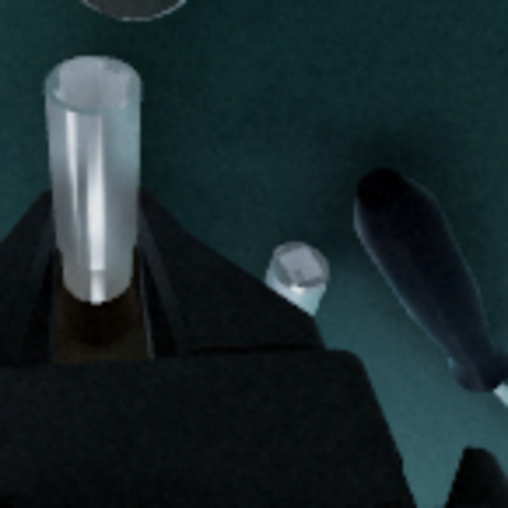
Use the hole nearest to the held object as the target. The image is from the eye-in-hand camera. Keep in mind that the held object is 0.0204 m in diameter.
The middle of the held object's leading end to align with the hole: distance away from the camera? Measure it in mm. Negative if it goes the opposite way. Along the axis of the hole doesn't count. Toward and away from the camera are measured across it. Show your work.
Leading end at [97, 275], hole at [96, 306]
Gap along the axis ≈ 1.0 mm
Pushed straight in, it lands at [97, 277]
Its miss has a component of 28.3 px farther from the camera
Scale that way ≈ 3.4 px/mm
Offset = 28.3 / 3.4 = 8.3 mm
=> -8.3
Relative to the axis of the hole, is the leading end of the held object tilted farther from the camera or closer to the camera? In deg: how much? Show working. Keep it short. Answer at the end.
If it were straight, the held object would be seen about 33° from end-on
It's seen about 38° from end-on
Its rear end leans 38 - 33 = 5° farther from the camera, so its leading end points closer to the camera
=> 5° closer
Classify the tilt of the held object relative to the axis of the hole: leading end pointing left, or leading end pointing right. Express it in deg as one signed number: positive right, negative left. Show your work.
Leading end at [97, 275]
50 mm back along its center line: [94, 133]
If it were straight, that would be at [95, 148]
The difference has a component of 1.3 px left
At about 4.53 px/mm, that's 1.3 / 4.53 = 0.3 mm
Its rear end leans asin(0.3 / 50) = 0° that way
=> 0
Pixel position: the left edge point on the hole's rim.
[54, 307]
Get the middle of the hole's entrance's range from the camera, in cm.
19.6 cm
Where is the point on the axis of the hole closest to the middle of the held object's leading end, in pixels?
[96, 304]
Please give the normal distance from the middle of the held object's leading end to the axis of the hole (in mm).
8.3
